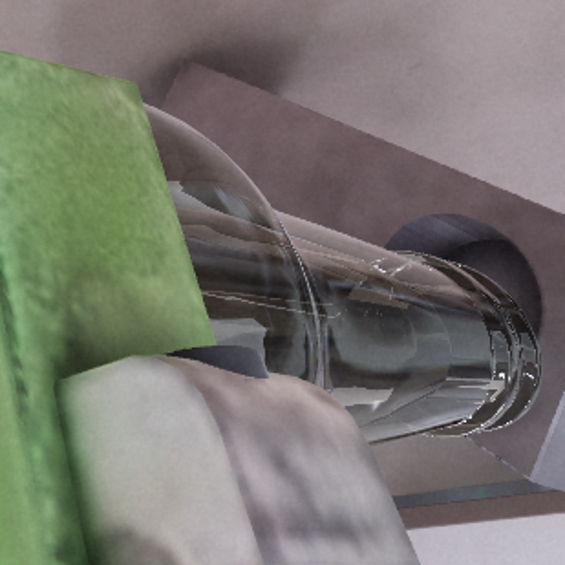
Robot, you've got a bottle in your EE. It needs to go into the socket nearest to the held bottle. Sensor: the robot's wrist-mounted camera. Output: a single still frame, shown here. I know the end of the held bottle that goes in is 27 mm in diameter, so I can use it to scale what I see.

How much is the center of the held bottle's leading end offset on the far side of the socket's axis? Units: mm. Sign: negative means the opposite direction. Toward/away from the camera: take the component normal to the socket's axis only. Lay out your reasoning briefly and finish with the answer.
Leading end at [459, 343], socket at [452, 293]
Gap along the axis ≈ 4.5 mm
Pushed straight in, it lands at [472, 348]
Its miss has a component of 32.8 px towards the camera
Scale that way ≈ 6.52 px/mm
Offset = 32.8 / 6.52 = 5.0 mm
Answer: -5.0
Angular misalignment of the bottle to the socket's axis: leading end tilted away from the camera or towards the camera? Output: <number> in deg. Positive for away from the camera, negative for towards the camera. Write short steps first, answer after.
Leading end at [459, 343]
50 mm back along its center line: [288, 329]
If it were straight, that would be at [287, 274]
The difference has a component of 15.2 px towards the camera
At about 6.81 px/mm, that's 15.2 / 6.81 = 2.2 mm
Its rear end leans asin(2.2 / 50) = 3° that way, so its leading end points away from the camera
Answer: 3
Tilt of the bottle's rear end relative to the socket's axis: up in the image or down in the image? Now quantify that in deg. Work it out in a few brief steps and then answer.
Leading end at [459, 343]
50 mm back along its center line: [288, 329]
If it were straight, that would be at [287, 274]
The difference has a component of 49.2 px down in the image
At about 7.15 px/mm, that's 49.2 / 7.15 = 6.9 mm
Its rear end leans asin(6.9 / 50) = 8° that way, so its leading end points up in the image
Answer: Down, 8°
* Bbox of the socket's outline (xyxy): [374, 213, 541, 379]
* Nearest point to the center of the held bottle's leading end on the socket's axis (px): [440, 287]
